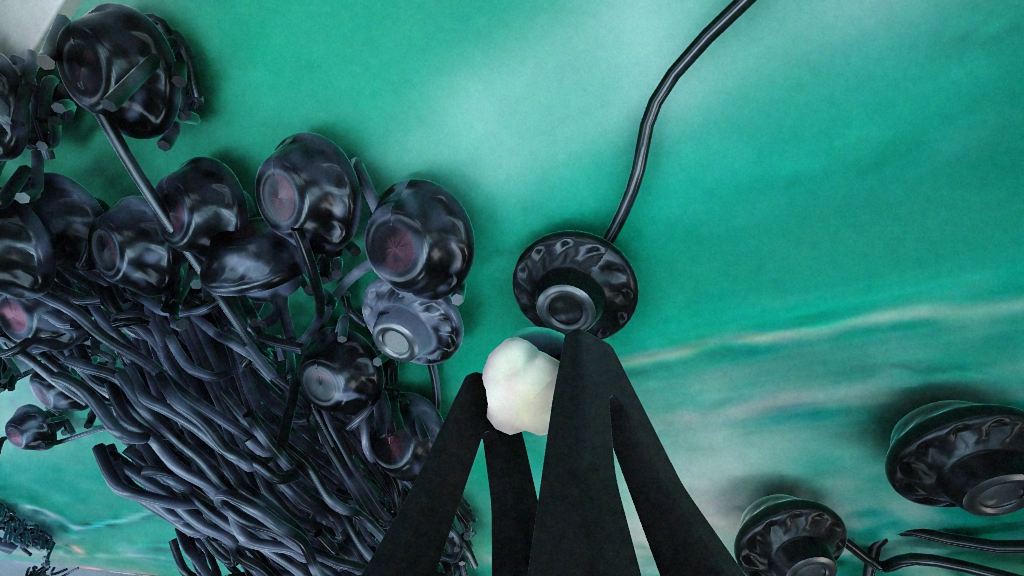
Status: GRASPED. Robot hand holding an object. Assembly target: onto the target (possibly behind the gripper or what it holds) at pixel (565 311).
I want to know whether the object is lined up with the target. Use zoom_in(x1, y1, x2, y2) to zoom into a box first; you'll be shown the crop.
zoom_in(460, 270, 650, 460)
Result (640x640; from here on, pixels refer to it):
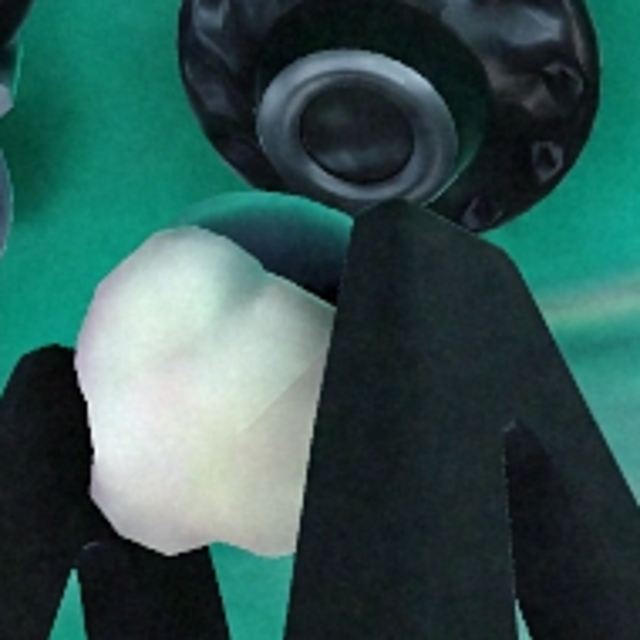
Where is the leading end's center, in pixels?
(292, 326)
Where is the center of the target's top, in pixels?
(354, 139)
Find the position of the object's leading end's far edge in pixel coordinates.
(254, 429)
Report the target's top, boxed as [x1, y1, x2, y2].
[253, 50, 459, 223]
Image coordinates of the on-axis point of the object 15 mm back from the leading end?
(218, 461)
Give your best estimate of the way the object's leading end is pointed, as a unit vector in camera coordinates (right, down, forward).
[0.40, -0.48, 0.78]
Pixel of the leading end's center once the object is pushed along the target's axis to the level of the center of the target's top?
(352, 159)
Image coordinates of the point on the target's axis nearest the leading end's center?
(294, 305)
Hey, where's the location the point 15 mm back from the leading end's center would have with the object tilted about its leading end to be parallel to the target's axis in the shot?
(241, 468)
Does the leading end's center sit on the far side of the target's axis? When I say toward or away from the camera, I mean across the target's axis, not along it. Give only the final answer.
Yes
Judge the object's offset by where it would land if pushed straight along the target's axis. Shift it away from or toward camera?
Toward
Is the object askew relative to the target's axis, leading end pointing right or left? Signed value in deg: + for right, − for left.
6
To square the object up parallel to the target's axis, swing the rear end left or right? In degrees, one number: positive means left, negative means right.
-6
